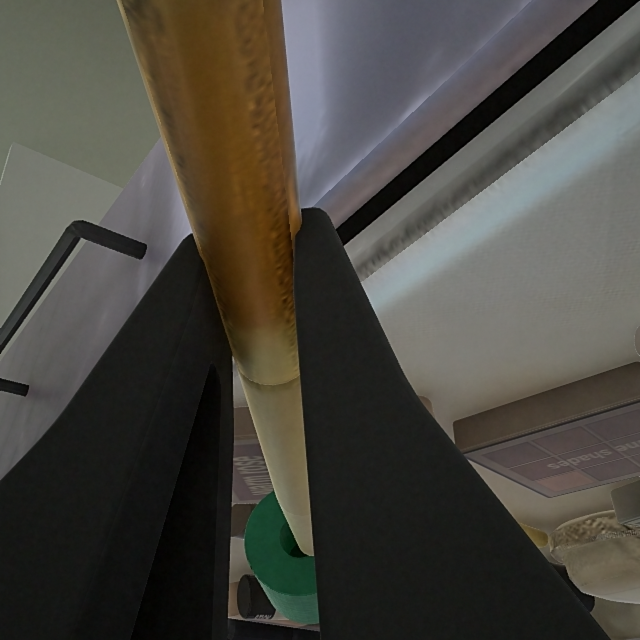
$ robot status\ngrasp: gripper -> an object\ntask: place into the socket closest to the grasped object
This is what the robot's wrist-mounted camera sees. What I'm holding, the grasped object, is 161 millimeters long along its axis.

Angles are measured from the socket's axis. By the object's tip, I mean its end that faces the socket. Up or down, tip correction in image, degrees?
Up 3.3°
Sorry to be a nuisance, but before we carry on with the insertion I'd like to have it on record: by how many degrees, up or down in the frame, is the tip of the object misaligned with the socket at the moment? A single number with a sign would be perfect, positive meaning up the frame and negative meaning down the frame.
-3.3°
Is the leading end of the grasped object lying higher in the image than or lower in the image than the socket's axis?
Lower
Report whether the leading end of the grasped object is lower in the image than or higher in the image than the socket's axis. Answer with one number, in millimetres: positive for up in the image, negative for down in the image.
-6
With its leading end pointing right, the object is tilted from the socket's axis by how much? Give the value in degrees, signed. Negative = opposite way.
+1.4
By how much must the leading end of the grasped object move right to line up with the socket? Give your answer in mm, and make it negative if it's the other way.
-5
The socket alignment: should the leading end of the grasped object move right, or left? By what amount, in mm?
5 mm left
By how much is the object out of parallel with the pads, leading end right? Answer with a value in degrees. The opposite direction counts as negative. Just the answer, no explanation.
+1.3
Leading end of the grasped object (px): (313, 541)
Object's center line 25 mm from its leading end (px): (303, 501)
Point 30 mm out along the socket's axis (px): (289, 500)
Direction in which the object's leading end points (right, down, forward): [0.07, 0.59, 0.81]
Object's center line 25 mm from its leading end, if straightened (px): (306, 508)
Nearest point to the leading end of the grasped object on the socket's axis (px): (293, 515)
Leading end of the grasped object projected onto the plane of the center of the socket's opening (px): (317, 560)
